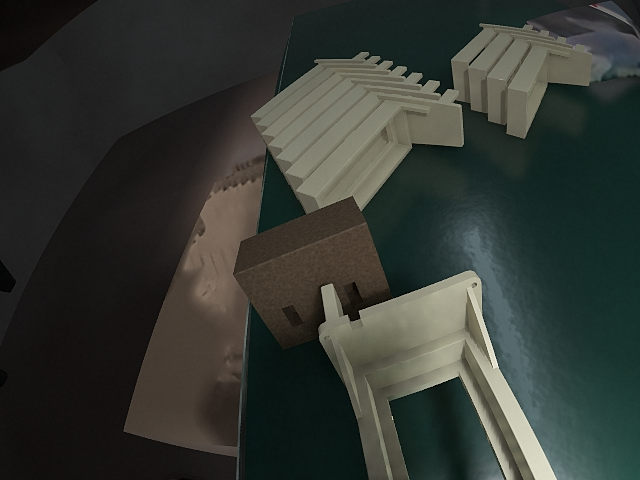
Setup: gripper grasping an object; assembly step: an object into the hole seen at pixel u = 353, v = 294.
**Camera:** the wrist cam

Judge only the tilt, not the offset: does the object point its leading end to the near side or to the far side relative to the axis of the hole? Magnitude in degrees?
near side, 2 degrees
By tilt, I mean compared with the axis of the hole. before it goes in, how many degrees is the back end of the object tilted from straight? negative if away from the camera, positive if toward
-2°
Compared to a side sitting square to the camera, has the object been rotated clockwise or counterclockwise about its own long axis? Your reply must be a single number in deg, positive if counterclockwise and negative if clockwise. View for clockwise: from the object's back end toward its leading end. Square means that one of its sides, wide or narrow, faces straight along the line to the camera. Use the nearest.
10
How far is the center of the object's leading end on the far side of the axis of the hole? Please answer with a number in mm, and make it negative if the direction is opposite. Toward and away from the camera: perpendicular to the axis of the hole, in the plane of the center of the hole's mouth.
-10.2
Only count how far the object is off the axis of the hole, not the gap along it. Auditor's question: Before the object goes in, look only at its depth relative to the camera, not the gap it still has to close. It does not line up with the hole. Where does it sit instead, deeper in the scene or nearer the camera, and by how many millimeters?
Nearer the camera, 10.2 mm
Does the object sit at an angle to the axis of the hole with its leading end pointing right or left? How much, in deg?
right, 1 degree
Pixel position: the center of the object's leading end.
[331, 295]
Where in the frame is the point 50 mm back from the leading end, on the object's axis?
[350, 400]
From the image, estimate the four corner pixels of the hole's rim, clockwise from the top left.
[342, 286], [354, 281], [363, 301], [351, 306]
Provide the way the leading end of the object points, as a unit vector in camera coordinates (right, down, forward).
[-0.09, -0.50, 0.86]
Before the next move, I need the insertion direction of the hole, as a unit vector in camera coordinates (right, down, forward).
[-0.09, -0.47, 0.88]
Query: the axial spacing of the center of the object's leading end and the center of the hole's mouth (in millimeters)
9.9 mm
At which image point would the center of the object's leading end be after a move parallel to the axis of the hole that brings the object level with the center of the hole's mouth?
[328, 281]
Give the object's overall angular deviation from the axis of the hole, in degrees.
2 degrees
